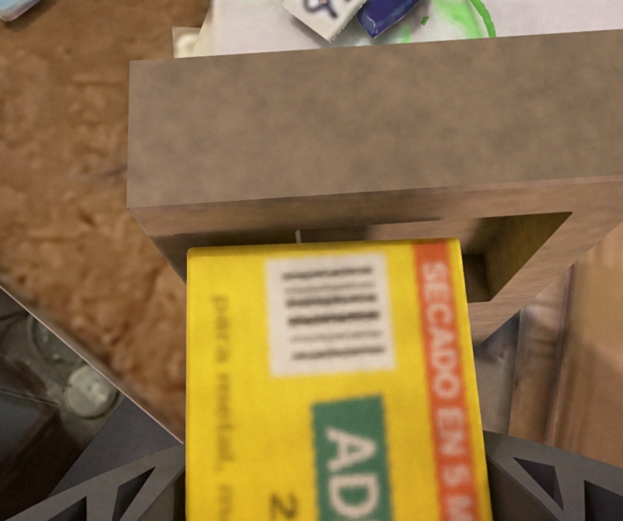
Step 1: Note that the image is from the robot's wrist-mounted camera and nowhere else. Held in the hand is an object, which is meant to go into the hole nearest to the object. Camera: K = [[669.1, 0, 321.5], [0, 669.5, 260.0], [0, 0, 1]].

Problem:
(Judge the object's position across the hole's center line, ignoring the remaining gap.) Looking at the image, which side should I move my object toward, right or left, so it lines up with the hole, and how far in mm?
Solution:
Right, 17.7 mm
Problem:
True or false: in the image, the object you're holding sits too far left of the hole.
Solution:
True
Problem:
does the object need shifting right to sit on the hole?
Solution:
yes
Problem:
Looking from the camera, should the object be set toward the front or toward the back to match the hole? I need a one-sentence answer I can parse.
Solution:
It should be set toward the back.
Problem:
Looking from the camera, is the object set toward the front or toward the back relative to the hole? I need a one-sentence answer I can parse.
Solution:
It is set toward the front.
